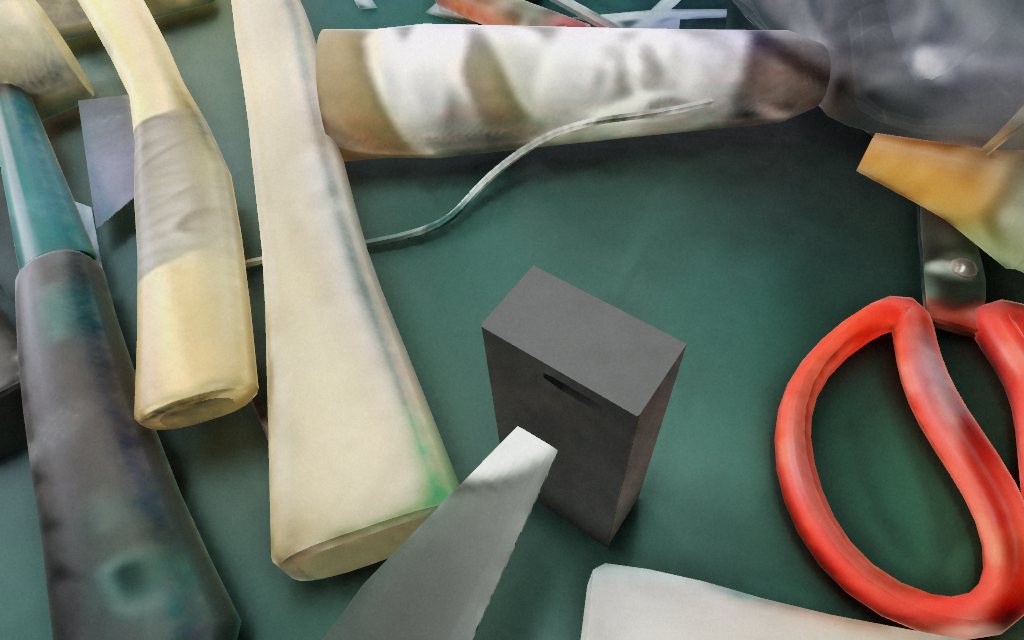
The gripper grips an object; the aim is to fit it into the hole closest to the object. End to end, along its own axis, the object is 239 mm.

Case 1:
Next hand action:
Swing the object's back end 4° left and 2° to the near side, pivoting on its leading end. Then slide it straight in.
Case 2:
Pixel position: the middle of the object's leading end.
(537, 438)
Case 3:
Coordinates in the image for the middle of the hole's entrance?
(571, 392)
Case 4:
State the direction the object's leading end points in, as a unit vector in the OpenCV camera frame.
[0.53, -0.74, 0.42]
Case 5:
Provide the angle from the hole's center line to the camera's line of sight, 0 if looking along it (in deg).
65°
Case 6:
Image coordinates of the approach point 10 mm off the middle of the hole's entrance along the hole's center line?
(540, 435)
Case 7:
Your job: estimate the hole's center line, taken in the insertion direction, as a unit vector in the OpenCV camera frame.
[0.58, -0.68, 0.45]
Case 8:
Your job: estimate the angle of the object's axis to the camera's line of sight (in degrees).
72°
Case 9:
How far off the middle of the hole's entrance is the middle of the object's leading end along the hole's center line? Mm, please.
11 mm
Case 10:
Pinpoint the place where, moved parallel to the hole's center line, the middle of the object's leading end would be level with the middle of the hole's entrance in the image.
(571, 392)
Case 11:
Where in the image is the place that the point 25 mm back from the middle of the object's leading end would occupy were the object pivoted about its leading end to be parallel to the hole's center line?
(444, 563)
